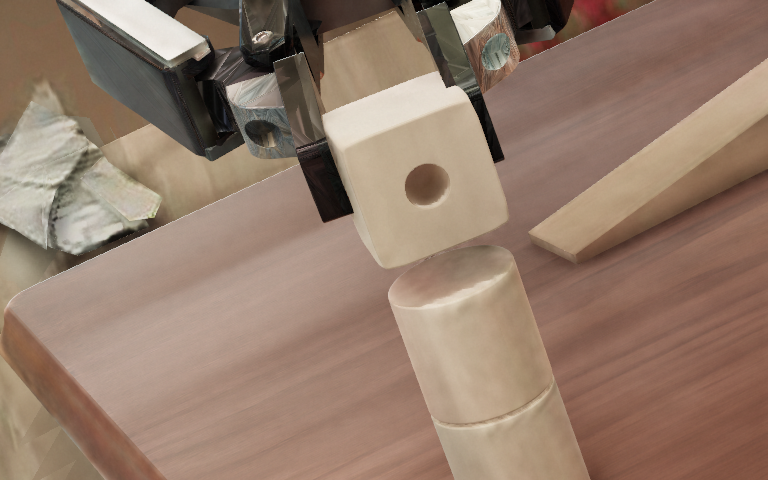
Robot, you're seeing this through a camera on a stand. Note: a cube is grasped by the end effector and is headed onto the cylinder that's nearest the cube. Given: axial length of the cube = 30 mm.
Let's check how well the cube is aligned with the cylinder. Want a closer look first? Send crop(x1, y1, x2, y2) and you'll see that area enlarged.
crop(290, 50, 600, 360)
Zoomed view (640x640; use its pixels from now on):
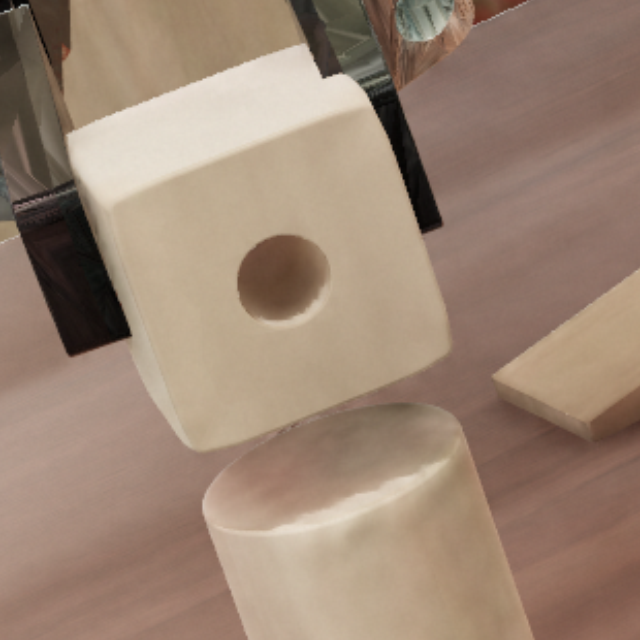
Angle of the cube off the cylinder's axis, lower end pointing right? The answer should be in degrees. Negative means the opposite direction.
0
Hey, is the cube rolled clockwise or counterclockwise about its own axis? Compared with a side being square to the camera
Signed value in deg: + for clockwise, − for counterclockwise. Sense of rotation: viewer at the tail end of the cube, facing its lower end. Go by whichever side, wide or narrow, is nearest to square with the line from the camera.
-7
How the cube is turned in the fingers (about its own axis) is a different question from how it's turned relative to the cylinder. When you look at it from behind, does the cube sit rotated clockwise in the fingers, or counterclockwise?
counterclockwise
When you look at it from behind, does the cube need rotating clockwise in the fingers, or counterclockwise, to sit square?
clockwise
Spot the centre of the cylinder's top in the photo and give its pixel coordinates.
(330, 464)
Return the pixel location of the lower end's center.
(299, 374)
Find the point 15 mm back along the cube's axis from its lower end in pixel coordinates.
(254, 246)
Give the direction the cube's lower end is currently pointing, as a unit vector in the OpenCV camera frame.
[0.32, 0.89, 0.34]
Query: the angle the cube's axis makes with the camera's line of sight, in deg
70
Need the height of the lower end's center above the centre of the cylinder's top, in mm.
10.7
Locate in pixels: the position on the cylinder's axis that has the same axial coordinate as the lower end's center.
(298, 375)
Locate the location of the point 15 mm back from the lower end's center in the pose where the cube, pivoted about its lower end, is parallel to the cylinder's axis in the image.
(255, 246)
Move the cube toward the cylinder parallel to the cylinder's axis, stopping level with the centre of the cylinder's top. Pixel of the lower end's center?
(331, 463)
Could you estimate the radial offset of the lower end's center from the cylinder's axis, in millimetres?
0.3
